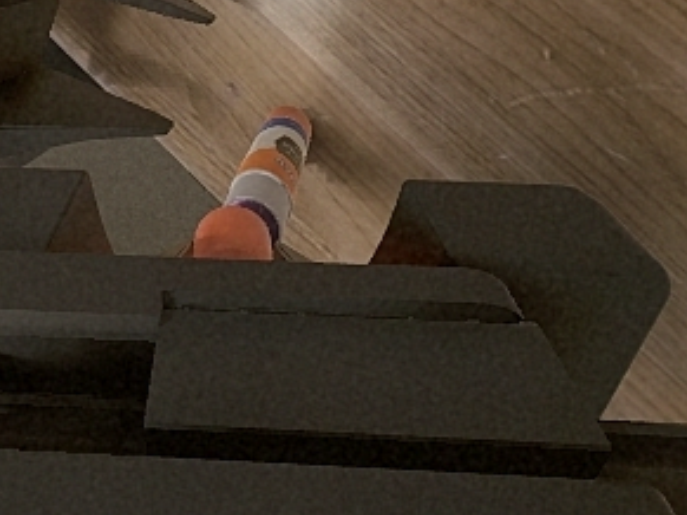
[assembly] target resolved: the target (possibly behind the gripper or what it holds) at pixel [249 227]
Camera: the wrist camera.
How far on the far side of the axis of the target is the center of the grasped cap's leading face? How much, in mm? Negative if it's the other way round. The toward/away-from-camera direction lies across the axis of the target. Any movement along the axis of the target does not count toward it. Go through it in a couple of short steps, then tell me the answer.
Leading end at (232, 241), target at (249, 227)
Gap along the axis ≈ 9.0 mm
Pushed straight on, it lands at (238, 226)
Its miss has a component of 3.8 px away from the camera
Scale that way ≈ 2.31 px/mm
Offset = 3.8 / 2.31 = 1.6 mm
Answer: +1.6
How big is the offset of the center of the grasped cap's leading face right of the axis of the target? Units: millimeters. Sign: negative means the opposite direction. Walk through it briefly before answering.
Leading end at (232, 241), target at (249, 227)
Gap along the axis ≈ 9.0 mm
Pushed straight on, it lands at (238, 226)
Its miss has a component of 10.1 px left
Scale that way ≈ 2.76 px/mm
Offset = 10.1 / 2.76 = 3.7 mm
Answer: -3.7
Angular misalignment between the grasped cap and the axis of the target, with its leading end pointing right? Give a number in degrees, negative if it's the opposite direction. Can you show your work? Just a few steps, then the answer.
Leading end at (232, 241)
10 mm back along its center line: (232, 259)
If it were straight, that would be at (224, 260)
The difference has a component of 6.9 px right
At about 3.08 px/mm, that's 6.9 / 3.08 = 2.2 mm
Its rear end leans asin(2.2 / 10) = 13° that way, so its leading end points left
Answer: -13
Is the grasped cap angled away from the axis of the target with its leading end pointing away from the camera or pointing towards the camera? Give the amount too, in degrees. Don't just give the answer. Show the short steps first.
Leading end at (232, 241)
10 mm back along its center line: (232, 259)
If it were straight, that would be at (224, 260)
The difference has a component of 4.0 px towards the camera
At about 2.52 px/mm, that's 4.0 / 2.52 = 1.6 mm
Its rear end leans asin(1.6 / 10) = 9° that way, so its leading end points away from the camera
Answer: Away, 9°
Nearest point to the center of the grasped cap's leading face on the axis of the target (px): (243, 243)
